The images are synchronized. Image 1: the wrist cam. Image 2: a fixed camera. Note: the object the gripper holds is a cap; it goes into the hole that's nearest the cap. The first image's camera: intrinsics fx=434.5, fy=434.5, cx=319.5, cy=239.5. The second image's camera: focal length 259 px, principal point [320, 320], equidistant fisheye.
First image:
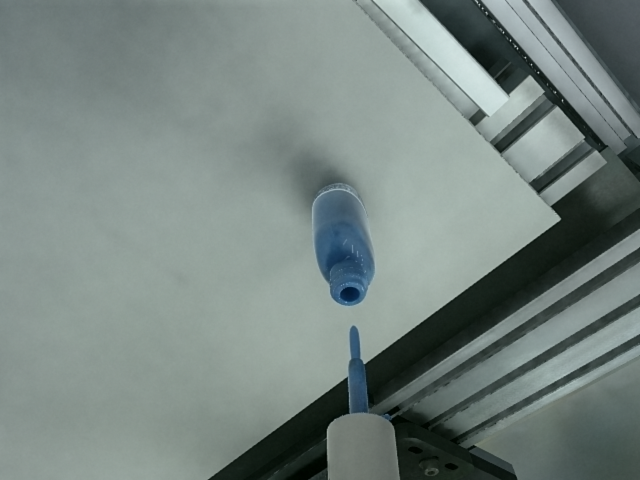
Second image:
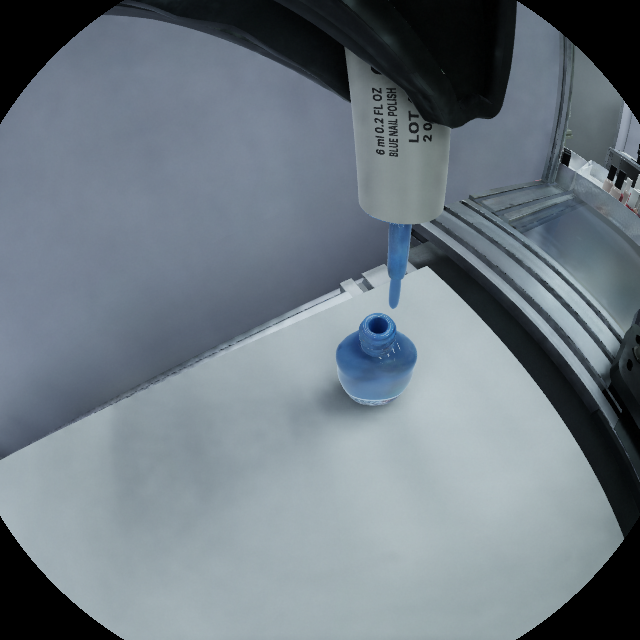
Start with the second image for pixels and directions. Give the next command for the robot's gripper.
Tilt the cap's tail end 2 deg to the far side, pivoting on its leading end. Move the cap 4.2 mm left. Then slide it straight in.
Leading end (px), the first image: [353, 326]
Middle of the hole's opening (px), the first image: [349, 294]
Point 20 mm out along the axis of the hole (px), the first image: [355, 342]
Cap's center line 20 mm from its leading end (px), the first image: [357, 382]
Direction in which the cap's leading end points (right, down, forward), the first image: [0.01, -0.60, 0.80]
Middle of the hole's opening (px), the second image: [378, 325]
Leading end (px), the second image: [393, 307]
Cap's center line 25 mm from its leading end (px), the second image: [399, 237]
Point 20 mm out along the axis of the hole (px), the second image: [379, 281]
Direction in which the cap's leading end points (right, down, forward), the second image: [0.16, 0.56, 0.81]
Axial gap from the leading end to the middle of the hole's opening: 10.2 mm
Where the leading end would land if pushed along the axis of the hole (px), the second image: [390, 327]
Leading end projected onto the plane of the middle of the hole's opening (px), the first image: [350, 303]
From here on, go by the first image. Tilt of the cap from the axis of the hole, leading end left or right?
Right
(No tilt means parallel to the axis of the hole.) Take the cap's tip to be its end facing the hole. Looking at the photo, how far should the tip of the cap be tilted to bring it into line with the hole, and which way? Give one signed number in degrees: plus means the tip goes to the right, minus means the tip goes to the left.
-2°
